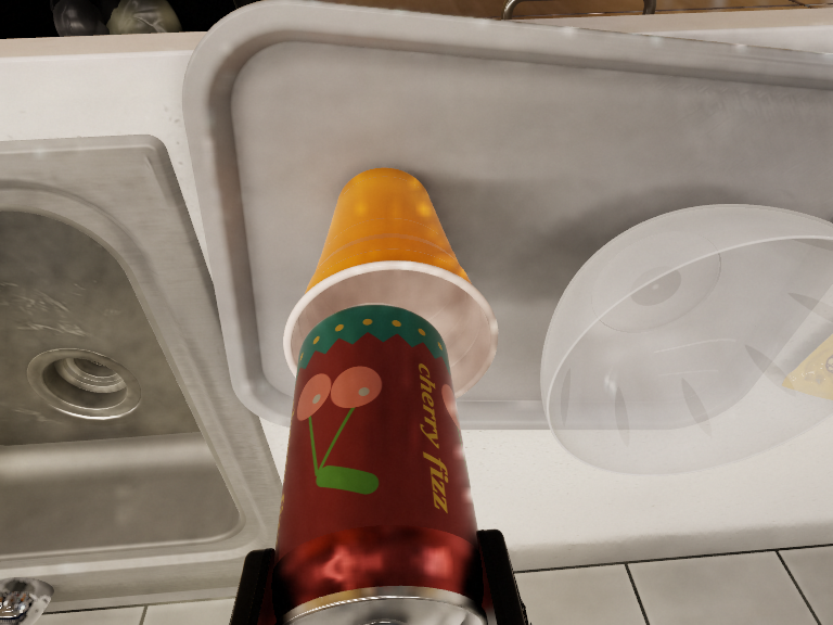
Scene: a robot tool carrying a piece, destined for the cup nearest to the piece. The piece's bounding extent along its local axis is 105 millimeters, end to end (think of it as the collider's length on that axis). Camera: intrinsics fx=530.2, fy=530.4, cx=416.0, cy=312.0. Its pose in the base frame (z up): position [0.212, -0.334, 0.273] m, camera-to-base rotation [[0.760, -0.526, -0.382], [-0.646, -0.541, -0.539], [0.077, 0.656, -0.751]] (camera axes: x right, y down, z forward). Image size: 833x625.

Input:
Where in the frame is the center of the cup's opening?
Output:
(392, 350)
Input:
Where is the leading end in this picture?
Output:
(373, 346)
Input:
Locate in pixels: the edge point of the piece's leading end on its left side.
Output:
(313, 349)
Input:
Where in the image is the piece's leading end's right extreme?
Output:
(432, 343)
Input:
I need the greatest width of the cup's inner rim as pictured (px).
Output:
201 px
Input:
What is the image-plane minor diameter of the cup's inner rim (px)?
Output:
141 px
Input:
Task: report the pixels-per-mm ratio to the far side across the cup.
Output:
1.6
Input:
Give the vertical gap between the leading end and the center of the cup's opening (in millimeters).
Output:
9.7 mm
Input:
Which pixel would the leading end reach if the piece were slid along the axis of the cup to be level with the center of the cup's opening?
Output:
(373, 329)
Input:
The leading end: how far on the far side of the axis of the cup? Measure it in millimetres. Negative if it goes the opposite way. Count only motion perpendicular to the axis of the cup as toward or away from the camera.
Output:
-12.8
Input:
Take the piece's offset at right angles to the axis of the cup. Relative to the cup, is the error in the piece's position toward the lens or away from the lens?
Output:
Toward the lens
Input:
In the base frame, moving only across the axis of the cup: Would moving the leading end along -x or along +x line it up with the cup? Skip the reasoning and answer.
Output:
-x
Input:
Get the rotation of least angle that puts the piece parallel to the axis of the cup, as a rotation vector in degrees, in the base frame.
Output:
[0, 0, 0]
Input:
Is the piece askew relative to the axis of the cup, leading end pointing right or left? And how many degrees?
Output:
0 degrees
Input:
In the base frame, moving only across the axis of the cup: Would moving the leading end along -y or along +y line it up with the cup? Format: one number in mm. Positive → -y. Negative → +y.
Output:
14.7
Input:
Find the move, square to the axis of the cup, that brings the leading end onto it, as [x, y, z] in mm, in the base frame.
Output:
[-2.5, -14.7, 0.0]
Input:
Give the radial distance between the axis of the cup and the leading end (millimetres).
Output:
14.9 mm
